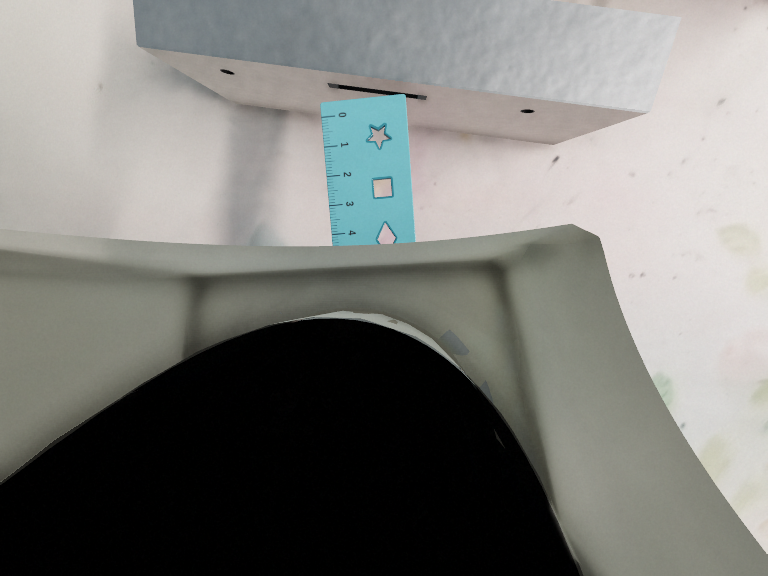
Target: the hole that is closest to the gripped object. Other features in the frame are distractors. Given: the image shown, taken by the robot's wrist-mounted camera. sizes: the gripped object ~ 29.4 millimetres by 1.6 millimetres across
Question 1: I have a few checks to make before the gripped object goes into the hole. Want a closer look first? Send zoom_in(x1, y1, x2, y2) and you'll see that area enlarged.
zoom_in(210, 0, 550, 340)
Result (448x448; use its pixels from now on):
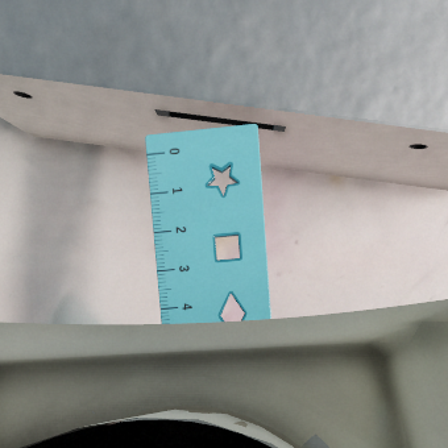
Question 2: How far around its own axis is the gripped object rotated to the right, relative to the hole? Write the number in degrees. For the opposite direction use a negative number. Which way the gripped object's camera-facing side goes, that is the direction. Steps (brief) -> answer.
Across its leading end, its midline runs from (145, 136) to (257, 124)
Matched to the hole, that would run from (145, 136) to (257, 124)
So it's rolled about 0°
Answer: 0
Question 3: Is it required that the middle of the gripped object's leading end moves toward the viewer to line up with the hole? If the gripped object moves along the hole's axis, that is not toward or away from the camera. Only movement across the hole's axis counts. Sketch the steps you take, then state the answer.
Leading end at (201, 130), hole at (220, 120)
Gap along the axis ≈ 8.4 mm
Pushed straight in, it lands at (204, 93)
Its miss has a component of 24.0 px toward the viewer
Scale that way ≈ 1.25 px/mm
Offset = 24.0 / 1.25 = 19.2 mm
Answer: No
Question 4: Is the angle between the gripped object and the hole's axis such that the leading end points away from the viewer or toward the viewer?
Away
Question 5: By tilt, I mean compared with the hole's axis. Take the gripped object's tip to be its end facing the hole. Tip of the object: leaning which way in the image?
Left
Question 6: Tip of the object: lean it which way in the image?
Right
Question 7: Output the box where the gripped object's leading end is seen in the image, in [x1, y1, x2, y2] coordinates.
[144, 122, 257, 137]
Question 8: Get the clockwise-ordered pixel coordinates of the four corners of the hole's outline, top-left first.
(166, 111), (274, 125), (273, 129), (168, 116)
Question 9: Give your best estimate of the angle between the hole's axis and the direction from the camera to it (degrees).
74
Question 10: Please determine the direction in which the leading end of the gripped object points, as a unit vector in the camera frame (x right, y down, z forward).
[-0.08, -1.00, -0.06]
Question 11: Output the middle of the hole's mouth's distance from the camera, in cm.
14.5 cm
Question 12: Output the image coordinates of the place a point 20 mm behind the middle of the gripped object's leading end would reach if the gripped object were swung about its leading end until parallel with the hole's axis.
(193, 212)
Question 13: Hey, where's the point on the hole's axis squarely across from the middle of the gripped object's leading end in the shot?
(217, 151)
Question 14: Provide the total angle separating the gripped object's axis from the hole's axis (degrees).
17
